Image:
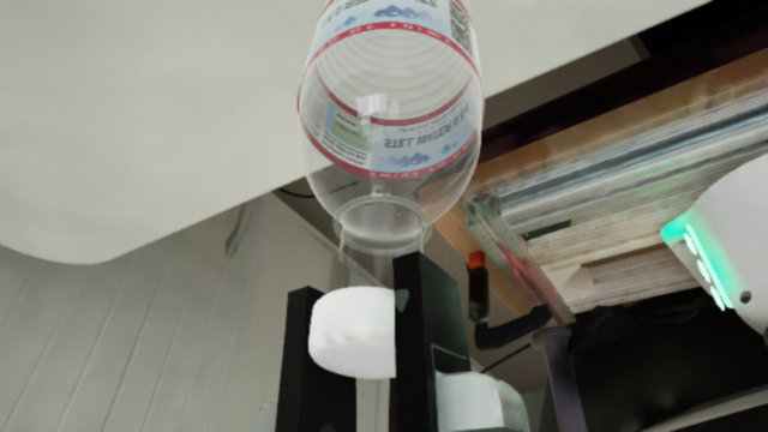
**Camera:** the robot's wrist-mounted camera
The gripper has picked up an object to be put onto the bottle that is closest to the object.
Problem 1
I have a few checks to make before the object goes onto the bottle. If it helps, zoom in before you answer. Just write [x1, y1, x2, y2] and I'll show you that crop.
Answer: [280, 210, 470, 400]
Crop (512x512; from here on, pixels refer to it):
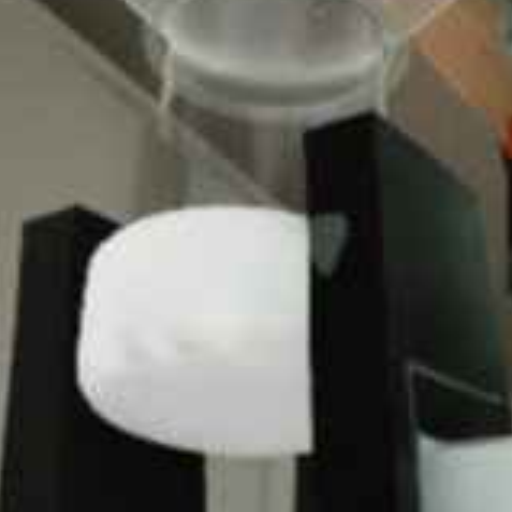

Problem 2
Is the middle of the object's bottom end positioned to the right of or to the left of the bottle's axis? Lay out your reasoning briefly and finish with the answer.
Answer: Leading end at (243, 282), bottle at (272, 133)
Gap along the axis ≈ 15.1 mm
Pushed straight on, it lands at (252, 142)
Its miss has a component of 19.9 px left
Scale that way ≈ 10.03 px/mm
Offset = 19.9 / 10.03 = 2.0 mm
Answer: left

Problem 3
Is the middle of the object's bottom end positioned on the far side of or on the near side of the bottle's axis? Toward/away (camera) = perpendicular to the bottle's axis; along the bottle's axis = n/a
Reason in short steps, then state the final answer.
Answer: Leading end at (243, 282), bottle at (272, 133)
Gap along the axis ≈ 15.1 mm
Pushed straight on, it lands at (252, 142)
Its miss has a component of 10.1 px to the far side
Scale that way ≈ 5.37 px/mm
Offset = 10.1 / 5.37 = 1.9 mm
Answer: far side
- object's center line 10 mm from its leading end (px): (235, 388)
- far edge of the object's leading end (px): (241, 346)
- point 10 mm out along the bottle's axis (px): (268, 224)
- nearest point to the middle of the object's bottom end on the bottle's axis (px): (265, 274)
